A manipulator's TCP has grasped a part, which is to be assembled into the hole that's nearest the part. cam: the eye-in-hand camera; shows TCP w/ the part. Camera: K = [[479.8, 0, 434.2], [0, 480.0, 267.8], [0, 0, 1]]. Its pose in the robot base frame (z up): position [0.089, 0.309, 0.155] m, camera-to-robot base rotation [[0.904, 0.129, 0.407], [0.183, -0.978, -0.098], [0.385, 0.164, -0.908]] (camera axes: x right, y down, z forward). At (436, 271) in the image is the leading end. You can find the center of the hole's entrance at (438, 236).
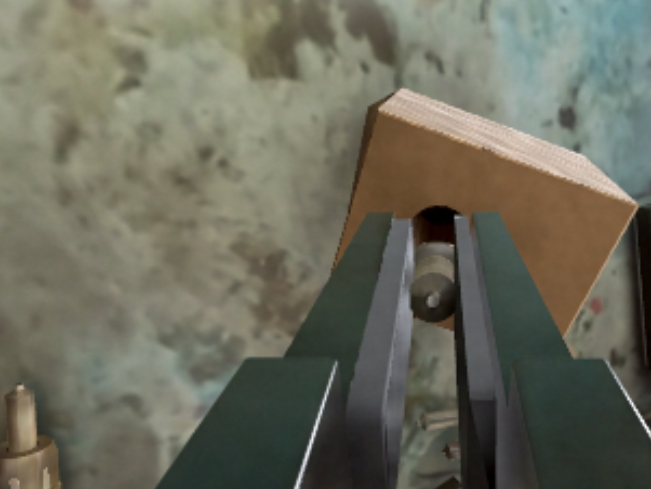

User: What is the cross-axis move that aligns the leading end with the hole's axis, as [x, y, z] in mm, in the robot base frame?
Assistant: [-1.4, 5.7, 1.6]

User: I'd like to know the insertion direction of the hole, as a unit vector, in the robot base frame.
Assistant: [0.35, 0.34, -0.87]

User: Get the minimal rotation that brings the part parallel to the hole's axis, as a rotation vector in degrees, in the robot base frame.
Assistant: [19, 2, 8]

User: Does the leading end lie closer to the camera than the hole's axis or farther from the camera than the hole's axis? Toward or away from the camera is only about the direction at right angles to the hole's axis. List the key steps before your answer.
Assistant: Leading end at (436, 271), hole at (438, 236)
Gap along the axis ≈ 5.8 mm
Pushed straight in, it lands at (437, 260)
Its miss has a component of 24.1 px farther from the camera
Scale that way ≈ 3.97 px/mm
Offset = 24.1 / 3.97 = 6.1 mm
Answer: Farther

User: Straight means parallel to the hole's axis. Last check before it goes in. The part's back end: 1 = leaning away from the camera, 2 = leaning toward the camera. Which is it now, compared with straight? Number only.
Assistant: 2

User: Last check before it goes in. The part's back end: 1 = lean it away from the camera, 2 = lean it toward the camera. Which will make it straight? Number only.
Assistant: 1

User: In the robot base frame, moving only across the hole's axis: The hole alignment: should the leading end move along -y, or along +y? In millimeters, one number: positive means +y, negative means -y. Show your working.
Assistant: Move right ≈ -0.1 mm, along [0.91, 0.10, 0.40]
Move farther from the camera ≈ -6.1 mm, along [0.22, -0.94, -0.27]
y: -0.1 × 0.1 + -6.1 × -0.94 = 5.7 mm
Answer: 5.7
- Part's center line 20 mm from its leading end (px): (435, 280)
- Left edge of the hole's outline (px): (406, 233)
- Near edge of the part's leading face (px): (439, 240)
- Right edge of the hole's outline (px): (470, 239)
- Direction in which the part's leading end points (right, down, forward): [0.01, -0.08, 1.00]
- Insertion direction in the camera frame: [0.04, -0.43, 0.90]
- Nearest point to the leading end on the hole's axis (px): (438, 246)
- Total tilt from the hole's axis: 21°
